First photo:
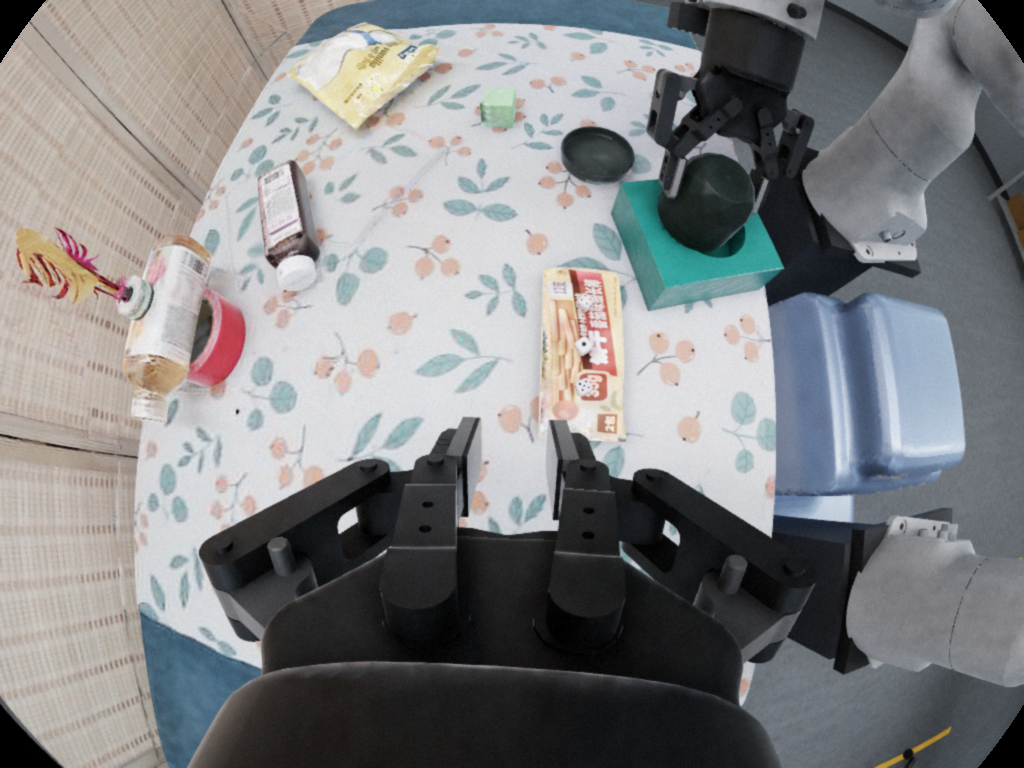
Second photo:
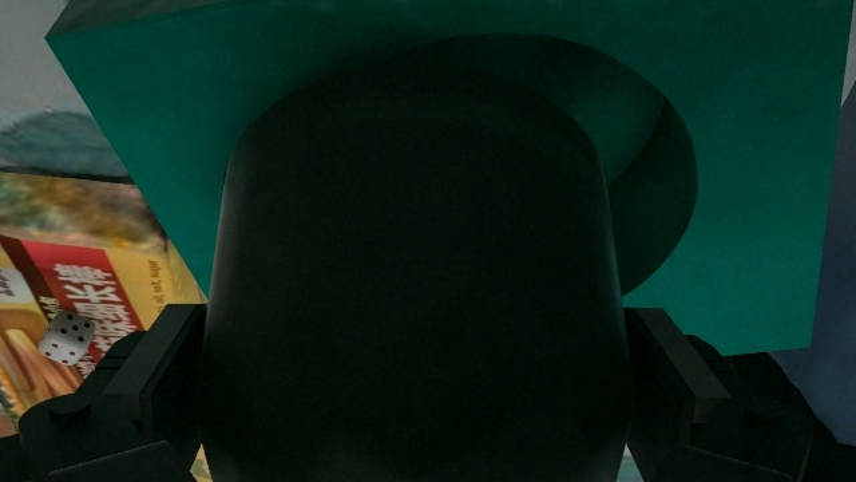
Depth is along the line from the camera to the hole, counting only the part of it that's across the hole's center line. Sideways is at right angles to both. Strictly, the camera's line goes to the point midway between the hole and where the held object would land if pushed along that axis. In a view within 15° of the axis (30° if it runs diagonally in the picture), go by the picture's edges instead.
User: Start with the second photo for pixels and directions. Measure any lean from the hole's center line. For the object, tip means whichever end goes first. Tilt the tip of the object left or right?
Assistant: Right
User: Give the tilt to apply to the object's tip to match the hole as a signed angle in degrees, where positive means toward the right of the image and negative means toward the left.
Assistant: +3°
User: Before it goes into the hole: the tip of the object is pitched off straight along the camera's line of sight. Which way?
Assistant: Toward the lens
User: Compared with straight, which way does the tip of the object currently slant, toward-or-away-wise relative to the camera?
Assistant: Toward the camera
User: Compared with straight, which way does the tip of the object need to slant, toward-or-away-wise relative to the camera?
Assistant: Away from the camera
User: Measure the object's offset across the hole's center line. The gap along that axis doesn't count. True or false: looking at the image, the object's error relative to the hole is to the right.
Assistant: False
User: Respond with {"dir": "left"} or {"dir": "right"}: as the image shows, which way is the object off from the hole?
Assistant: {"dir": "left"}
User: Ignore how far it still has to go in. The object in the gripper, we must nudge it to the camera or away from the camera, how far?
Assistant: Away from the camera, 1.6 mm.
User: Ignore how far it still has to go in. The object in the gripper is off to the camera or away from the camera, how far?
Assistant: To the camera, 1.6 mm.
